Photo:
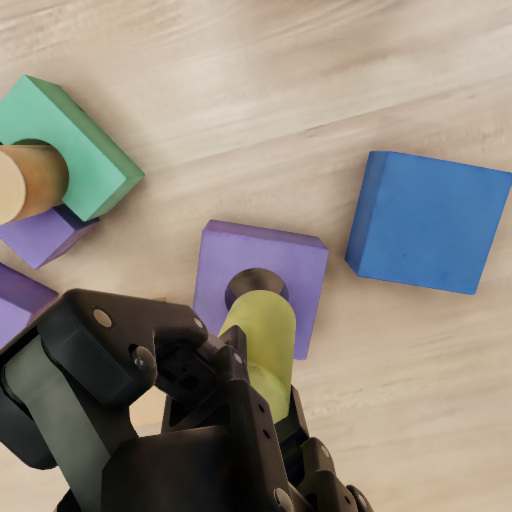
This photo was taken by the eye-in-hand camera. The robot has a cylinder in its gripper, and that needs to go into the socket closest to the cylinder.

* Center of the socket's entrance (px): [256, 298]
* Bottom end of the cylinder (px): [262, 320]
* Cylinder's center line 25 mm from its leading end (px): [256, 342]
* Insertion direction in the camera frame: [0.01, -0.26, 0.96]
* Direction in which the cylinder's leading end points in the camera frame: [0.13, -0.28, 0.95]
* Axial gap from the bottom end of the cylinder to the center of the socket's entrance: 19.8 mm
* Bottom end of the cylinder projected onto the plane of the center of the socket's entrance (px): [261, 307]
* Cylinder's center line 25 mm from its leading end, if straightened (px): [262, 341]
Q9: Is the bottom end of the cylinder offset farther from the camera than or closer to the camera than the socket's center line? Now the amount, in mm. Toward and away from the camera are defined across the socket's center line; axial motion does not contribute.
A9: 5.9 mm farther
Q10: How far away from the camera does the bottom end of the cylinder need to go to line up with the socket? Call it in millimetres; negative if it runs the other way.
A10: -5.9
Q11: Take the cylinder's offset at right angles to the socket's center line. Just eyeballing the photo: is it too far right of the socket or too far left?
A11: It's too far right.
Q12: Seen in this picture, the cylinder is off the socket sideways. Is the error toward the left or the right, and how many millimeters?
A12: Toward the right, 3.1 mm
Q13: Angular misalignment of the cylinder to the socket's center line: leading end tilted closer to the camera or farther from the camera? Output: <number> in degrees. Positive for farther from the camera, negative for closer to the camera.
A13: -1.2
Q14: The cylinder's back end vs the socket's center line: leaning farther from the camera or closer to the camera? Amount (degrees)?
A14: 1.2° farther
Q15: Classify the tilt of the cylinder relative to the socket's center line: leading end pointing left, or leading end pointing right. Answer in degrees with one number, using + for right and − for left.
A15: 7.0
